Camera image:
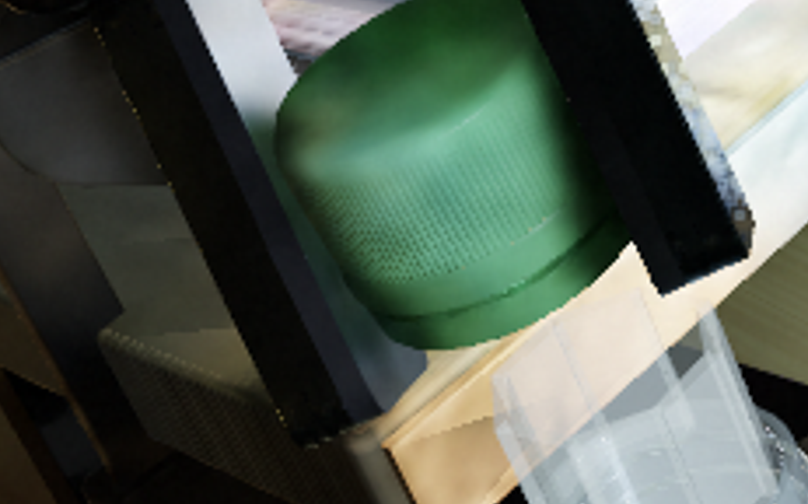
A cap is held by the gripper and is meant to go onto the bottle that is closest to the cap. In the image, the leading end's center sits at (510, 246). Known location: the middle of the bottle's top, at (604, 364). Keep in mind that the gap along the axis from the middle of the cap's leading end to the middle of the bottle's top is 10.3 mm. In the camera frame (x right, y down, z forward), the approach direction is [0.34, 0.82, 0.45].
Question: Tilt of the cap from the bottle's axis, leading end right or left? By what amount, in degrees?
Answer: right, 6°
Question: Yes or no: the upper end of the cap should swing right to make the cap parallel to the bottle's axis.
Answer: yes
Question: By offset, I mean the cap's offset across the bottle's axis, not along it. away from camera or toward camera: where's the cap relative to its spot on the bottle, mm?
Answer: away from camera, 5.7 mm
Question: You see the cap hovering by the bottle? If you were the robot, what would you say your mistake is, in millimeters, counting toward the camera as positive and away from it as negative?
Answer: -5.7 mm
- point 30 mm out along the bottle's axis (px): (468, 55)
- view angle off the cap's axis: 60°
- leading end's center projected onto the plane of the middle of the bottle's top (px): (555, 345)
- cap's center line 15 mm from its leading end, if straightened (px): (442, 93)
